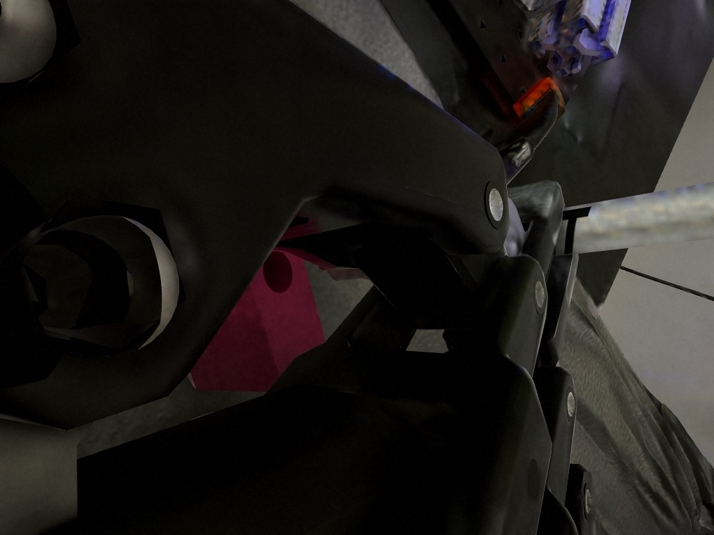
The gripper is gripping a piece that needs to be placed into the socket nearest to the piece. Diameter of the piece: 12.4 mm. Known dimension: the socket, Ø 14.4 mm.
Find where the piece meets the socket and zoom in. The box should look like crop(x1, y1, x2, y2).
crop(240, 230, 340, 330)
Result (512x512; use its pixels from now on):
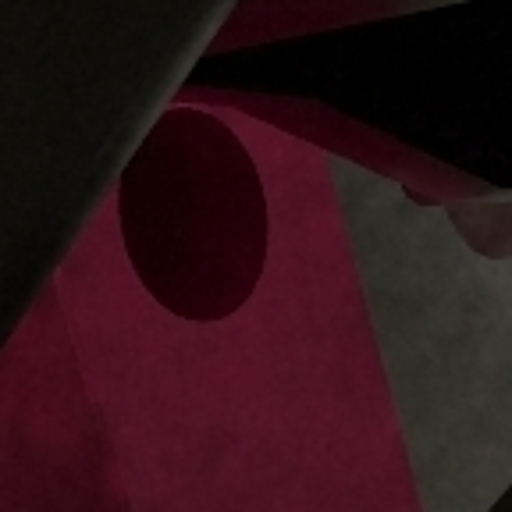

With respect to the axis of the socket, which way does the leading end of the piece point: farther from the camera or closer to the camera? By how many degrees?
5° farther

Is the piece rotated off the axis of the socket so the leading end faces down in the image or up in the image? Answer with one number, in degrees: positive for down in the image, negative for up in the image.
-1

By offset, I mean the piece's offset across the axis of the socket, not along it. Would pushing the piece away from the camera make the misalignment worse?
Yes

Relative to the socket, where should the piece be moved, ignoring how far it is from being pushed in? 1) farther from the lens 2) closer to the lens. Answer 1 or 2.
2
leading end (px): x=407, y=184
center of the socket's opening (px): x=196, y=214
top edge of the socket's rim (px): x=177, y=107
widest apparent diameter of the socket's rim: 215 px
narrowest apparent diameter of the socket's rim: 146 px
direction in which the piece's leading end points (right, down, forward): [-0.80, 0.10, 0.60]
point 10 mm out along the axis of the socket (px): x=313, y=194
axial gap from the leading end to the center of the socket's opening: 12.0 mm
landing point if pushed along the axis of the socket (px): x=269, y=207
